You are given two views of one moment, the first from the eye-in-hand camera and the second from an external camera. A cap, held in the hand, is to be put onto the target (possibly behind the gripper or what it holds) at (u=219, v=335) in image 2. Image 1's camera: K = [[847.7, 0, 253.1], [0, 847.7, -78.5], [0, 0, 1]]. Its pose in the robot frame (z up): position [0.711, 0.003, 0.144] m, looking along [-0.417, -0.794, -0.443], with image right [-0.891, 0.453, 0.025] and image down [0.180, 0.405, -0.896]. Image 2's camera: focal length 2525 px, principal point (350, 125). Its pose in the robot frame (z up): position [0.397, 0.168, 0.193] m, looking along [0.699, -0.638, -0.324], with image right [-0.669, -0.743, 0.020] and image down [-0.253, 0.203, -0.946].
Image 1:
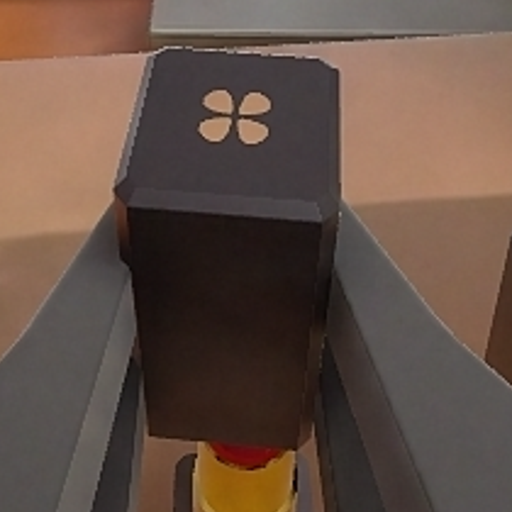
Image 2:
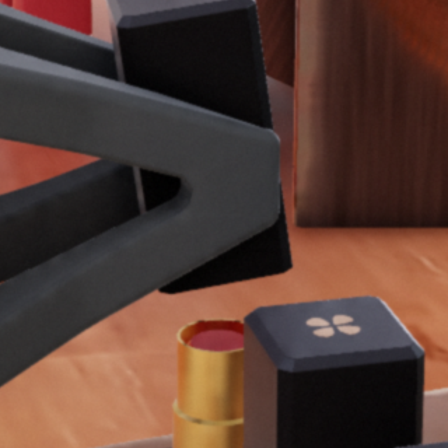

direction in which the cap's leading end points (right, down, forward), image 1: [-0.02, 0.82, 0.57]
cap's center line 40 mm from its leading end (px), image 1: (234, 143)
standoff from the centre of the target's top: 12 mm
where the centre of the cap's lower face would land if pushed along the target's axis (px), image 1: (230, 417)
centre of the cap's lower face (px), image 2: (218, 257)

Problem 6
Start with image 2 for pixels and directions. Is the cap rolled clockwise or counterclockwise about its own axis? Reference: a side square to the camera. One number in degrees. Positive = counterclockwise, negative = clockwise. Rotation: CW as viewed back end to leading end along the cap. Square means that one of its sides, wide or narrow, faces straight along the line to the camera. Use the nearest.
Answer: 5
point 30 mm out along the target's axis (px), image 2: (219, 153)
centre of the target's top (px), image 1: (247, 419)
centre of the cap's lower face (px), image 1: (231, 356)

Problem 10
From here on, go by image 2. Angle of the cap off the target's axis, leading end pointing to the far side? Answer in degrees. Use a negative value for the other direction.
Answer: 2
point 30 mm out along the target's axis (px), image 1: (253, 256)
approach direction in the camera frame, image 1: [-0.03, 0.90, 0.44]

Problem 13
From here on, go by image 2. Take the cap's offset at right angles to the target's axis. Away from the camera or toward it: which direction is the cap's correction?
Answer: Toward the camera.

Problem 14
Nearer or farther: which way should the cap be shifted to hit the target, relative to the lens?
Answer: Nearer

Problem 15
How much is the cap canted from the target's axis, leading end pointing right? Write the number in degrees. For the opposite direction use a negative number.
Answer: 8

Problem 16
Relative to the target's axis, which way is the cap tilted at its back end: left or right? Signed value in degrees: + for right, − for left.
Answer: -8
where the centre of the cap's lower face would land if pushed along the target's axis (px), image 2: (218, 329)

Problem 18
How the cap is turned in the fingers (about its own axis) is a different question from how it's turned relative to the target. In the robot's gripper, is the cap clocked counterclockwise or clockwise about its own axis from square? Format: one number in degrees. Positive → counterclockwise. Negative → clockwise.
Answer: -7
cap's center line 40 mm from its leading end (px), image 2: (181, 13)
